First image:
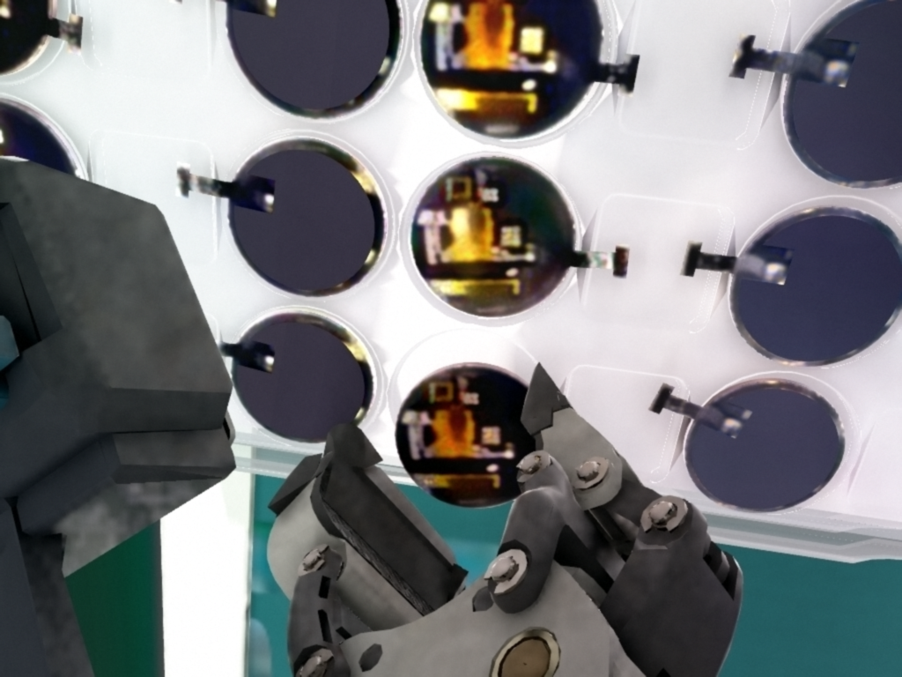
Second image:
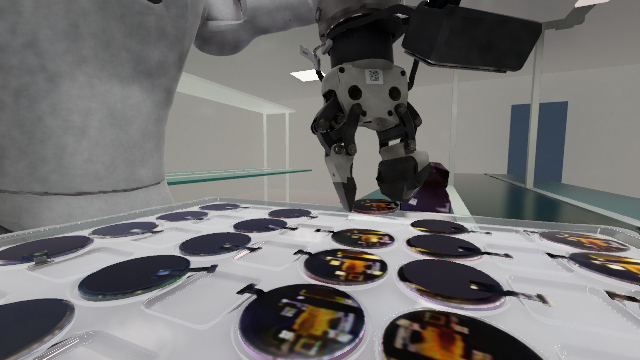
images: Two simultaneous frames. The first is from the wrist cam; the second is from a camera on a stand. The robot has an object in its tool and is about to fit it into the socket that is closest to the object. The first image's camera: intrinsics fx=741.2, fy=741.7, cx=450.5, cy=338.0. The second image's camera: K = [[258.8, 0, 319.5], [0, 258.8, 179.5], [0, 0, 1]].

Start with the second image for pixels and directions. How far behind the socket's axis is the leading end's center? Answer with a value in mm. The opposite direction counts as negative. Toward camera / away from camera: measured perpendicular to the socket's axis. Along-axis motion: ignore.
+4
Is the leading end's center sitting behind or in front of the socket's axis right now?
Behind
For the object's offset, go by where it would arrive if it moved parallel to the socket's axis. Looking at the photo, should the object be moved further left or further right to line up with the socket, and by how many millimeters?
Further right, 2 mm
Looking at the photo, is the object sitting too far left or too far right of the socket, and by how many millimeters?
Too far left, 2 mm
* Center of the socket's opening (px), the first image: x=469, y=404
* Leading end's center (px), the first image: x=473, y=434
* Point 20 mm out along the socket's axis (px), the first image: x=463, y=438
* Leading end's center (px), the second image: x=373, y=207
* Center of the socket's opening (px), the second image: x=375, y=221
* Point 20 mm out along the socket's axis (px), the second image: x=376, y=199
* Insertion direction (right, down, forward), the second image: [0.00, 1.00, 0.09]
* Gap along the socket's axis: 12 mm
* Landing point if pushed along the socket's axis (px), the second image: x=373, y=220
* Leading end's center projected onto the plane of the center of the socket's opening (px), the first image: x=476, y=414
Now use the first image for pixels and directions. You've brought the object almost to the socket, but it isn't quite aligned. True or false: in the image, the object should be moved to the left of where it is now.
True
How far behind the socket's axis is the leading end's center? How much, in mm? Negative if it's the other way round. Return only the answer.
+3
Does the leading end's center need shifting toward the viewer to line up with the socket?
Yes
